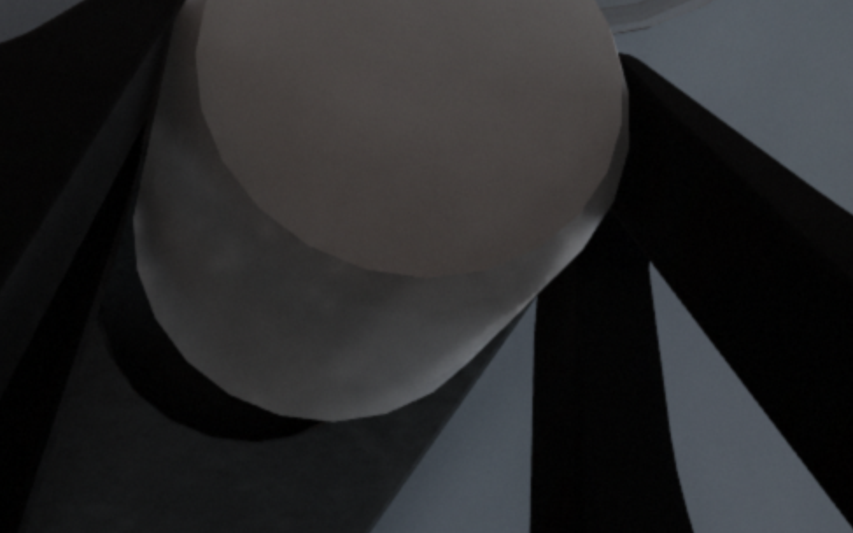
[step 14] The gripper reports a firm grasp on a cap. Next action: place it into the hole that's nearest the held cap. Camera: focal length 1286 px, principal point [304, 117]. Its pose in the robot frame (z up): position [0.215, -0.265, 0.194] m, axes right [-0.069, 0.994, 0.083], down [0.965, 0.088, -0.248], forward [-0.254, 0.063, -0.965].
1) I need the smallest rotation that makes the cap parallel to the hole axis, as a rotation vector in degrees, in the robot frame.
[6, 14, 0]

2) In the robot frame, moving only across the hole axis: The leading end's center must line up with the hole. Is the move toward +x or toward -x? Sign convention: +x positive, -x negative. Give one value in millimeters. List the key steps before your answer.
Move to the right ≈ -4.2 mm, along [-0.07, 1.00, 0.00]
Move toward the bottom of the picture ≈ -1.8 mm, along [1.00, 0.07, 0.00]
x: -4.2 × -0.07 + -1.8 × 1.0 = -1.5 mm
Answer: -1.5

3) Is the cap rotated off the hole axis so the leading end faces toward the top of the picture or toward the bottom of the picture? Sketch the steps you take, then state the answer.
Leading end at [330, 222]
20 mm back along its center line: [383, 124]
If it were straight, that would be at [356, 178]
The difference has a component of 56.4 px toward the top of the picture
At about 12.39 px/mm, that's 56.4 / 12.39 = 4.6 mm
Its tail end leans asin(4.6 / 20) = 13° that way, so its leading end points toward the bottom of the picture
Answer: down

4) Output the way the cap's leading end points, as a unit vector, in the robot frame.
[0.23, -0.10, -0.97]

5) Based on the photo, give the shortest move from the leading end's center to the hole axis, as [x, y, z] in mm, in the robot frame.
[-1.5, -4.3, 0.0]

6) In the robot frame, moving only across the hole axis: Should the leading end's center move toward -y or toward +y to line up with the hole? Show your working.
Move to the right ≈ -4.2 mm, along [-0.07, 1.00, 0.00]
Move toward the bottom of the picture ≈ -1.8 mm, along [1.00, 0.07, 0.00]
y: -4.2 × 1.0 + -1.8 × 0.07 = -4.3 mm
Answer: -y

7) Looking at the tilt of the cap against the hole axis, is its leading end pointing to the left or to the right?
left

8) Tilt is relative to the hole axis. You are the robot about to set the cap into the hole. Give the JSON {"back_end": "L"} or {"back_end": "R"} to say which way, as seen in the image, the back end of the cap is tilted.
{"back_end": "R"}
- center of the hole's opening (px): [263, 260]
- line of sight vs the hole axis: 9 degrees
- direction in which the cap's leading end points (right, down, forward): [-0.19, 0.46, 0.87]
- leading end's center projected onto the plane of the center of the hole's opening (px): [298, 275]
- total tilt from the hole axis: 15 degrees
